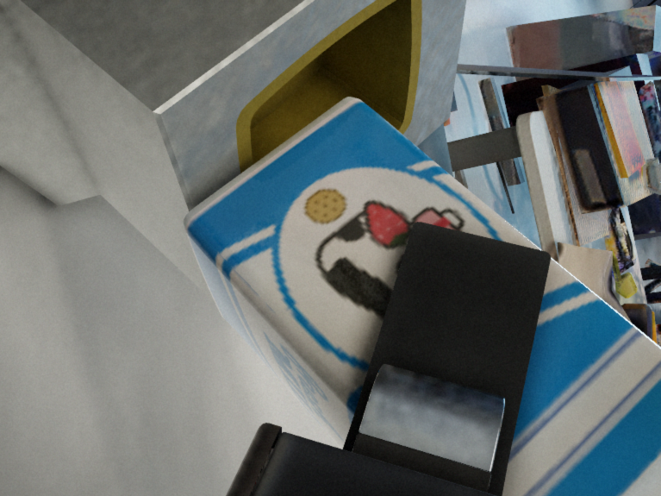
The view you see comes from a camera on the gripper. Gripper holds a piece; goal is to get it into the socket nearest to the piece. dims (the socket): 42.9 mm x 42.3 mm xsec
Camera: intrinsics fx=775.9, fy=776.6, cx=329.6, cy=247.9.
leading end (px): (279, 207)
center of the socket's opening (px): (337, 122)
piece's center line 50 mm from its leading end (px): (468, 391)
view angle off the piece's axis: 62°
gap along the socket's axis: 2 mm
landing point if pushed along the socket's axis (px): (270, 200)
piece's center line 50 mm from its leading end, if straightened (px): (482, 377)

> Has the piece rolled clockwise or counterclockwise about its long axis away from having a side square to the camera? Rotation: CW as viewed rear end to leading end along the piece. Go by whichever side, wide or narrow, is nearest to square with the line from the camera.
clockwise

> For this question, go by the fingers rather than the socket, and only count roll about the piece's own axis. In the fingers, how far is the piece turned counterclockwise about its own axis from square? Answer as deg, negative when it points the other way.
-1

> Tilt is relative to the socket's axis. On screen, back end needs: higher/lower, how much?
Higher, 4°

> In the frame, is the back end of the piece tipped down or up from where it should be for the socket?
down

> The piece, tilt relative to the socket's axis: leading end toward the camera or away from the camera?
away

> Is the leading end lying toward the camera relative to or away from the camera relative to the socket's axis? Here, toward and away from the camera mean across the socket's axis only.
toward

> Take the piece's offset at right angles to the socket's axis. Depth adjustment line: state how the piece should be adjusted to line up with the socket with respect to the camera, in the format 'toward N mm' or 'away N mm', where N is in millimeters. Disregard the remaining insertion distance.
away 2 mm

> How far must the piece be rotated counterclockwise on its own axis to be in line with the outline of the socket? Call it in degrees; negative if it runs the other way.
-2

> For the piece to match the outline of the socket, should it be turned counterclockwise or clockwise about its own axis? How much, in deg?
clockwise, 2°
